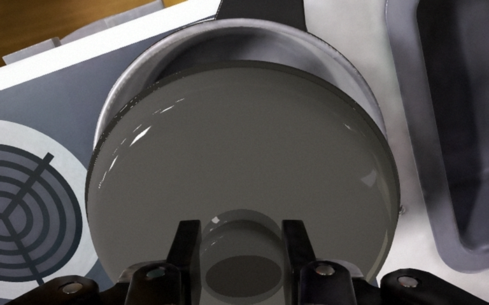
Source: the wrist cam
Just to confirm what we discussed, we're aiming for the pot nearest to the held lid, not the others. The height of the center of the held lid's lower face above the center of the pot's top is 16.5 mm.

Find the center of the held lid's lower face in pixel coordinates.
(242, 212)
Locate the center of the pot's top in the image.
(241, 172)
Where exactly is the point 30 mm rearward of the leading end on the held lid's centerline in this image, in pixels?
(242, 261)
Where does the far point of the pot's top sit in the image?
(243, 296)
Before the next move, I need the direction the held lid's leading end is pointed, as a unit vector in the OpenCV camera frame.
[0.00, -0.41, 0.91]
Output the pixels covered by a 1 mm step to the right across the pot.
2.4
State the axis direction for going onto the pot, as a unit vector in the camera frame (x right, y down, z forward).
[-0.01, -0.33, 0.94]
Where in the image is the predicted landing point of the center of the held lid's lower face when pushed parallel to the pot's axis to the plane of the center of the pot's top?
(242, 195)
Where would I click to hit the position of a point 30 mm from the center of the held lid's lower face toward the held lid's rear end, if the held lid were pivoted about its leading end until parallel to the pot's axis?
(243, 255)
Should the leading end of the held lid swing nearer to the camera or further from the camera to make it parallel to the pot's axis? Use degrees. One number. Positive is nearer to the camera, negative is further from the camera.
-5
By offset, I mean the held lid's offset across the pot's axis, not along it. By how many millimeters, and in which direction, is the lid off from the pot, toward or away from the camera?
10 mm away from the camera
